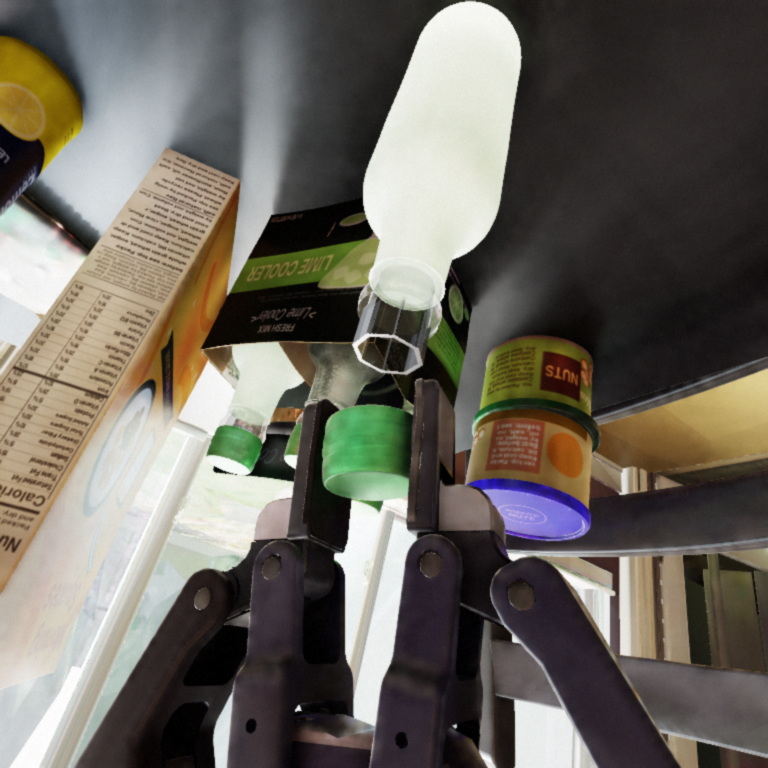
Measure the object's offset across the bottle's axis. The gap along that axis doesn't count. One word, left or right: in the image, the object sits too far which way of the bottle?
right
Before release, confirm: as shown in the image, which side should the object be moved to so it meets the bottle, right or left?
Left
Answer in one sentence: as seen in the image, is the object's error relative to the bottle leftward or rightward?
Its error is rightward.
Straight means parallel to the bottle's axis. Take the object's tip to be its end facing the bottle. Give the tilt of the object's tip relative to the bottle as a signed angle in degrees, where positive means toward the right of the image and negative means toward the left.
-12°
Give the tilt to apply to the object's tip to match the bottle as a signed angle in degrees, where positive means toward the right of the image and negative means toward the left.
+12°
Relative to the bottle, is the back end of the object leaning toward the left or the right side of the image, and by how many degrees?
Toward the right side, 12 degrees
